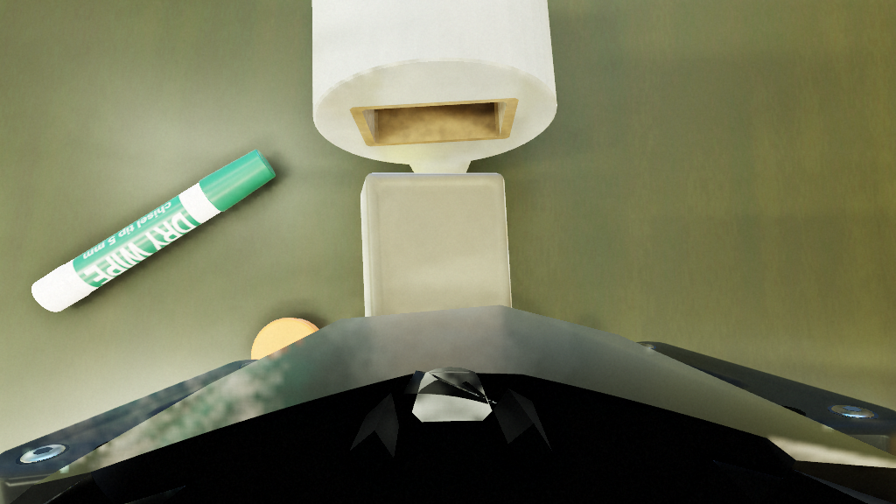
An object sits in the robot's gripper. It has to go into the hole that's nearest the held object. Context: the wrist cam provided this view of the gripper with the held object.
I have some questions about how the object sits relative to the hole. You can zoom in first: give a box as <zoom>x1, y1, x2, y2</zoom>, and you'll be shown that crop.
<zoom>250, 90, 530, 370</zoom>
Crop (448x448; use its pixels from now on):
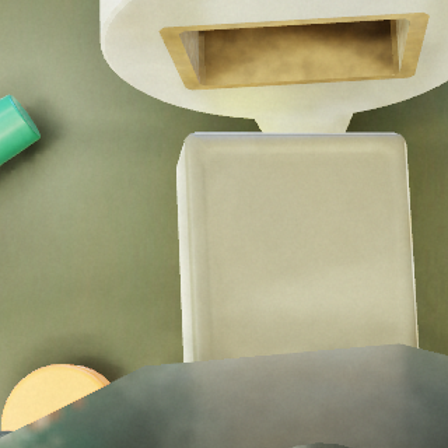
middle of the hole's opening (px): x=297, y=54
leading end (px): x=286, y=146
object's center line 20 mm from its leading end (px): x=290, y=237
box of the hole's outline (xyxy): [177, 18, 410, 86]
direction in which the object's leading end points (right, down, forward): [-0.05, -1.00, 0.07]

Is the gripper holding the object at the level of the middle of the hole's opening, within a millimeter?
no
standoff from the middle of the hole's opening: 20 mm
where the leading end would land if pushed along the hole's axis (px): x=282, y=60
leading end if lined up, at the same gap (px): x=301, y=141

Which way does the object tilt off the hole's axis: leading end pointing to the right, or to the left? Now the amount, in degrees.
0 degrees

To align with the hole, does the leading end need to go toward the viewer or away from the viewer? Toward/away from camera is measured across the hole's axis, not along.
toward

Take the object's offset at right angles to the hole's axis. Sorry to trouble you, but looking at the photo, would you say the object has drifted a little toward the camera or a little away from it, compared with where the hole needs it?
away

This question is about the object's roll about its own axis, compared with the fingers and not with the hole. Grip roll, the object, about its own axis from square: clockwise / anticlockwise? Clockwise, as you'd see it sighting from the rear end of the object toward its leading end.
clockwise

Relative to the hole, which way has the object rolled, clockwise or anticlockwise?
clockwise

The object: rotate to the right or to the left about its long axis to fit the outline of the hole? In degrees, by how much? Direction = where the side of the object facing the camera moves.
14 degrees left

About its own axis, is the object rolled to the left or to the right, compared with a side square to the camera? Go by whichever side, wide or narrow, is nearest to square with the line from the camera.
right

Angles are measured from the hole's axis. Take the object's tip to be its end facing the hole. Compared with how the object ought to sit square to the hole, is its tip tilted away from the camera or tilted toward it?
Toward it

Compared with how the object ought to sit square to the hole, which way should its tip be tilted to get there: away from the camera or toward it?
Away from the camera
